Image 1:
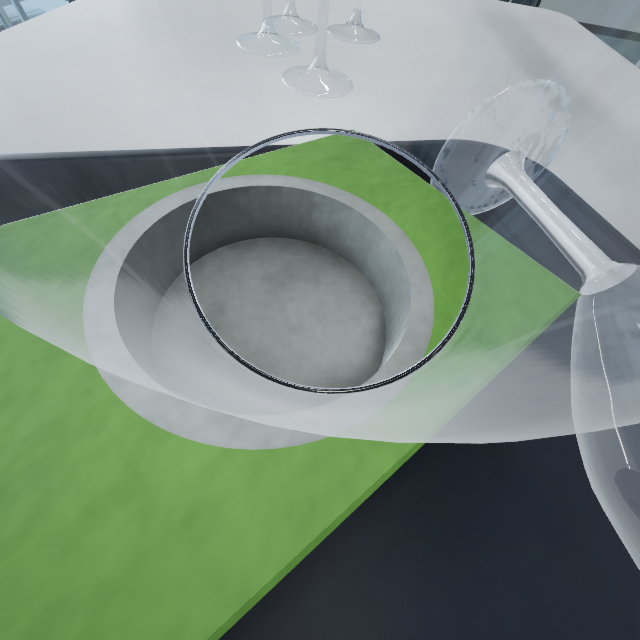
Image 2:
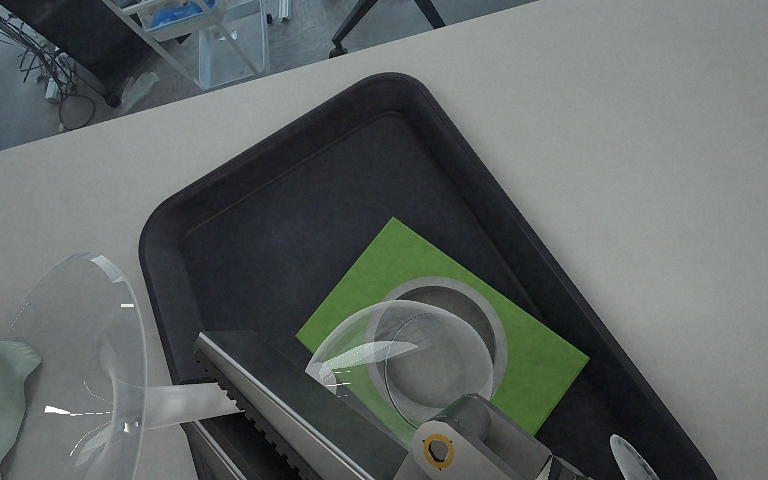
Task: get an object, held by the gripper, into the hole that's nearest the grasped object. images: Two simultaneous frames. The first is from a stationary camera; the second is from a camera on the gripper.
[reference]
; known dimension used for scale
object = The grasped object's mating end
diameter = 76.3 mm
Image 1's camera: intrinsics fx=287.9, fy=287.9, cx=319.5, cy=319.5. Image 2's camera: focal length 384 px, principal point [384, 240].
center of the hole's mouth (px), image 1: [272, 270]
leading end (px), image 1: [331, 247]
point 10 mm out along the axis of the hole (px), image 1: [270, 244]
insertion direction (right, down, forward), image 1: [-0.10, 0.53, 0.84]
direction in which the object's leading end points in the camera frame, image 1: [-0.05, 0.25, 0.97]
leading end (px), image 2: [435, 371]
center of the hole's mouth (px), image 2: [433, 346]
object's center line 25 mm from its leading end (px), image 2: [417, 373]
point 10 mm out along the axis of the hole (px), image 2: [431, 345]
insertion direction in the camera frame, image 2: [0.22, 0.29, 0.93]
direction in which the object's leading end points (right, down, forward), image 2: [0.51, 0.23, 0.83]
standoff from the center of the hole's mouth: 12 mm
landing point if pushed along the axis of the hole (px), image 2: [437, 370]
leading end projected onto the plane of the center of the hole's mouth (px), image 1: [326, 278]

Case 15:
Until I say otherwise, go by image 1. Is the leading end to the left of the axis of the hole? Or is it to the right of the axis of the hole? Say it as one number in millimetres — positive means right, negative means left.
15

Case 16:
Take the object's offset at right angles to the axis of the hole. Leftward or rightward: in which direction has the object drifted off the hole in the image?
Rightward

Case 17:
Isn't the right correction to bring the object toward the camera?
No

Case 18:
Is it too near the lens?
Yes

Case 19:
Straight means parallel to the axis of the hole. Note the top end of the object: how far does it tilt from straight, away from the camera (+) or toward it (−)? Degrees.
-18°

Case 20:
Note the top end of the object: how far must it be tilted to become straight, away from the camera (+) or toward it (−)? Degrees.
18°

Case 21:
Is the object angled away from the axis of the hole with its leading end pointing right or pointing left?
right

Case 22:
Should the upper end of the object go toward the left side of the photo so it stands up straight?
No

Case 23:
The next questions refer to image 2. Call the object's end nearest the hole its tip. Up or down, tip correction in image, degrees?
Down 2°

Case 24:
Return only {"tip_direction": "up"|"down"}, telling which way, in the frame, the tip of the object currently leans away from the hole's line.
{"tip_direction": "up"}
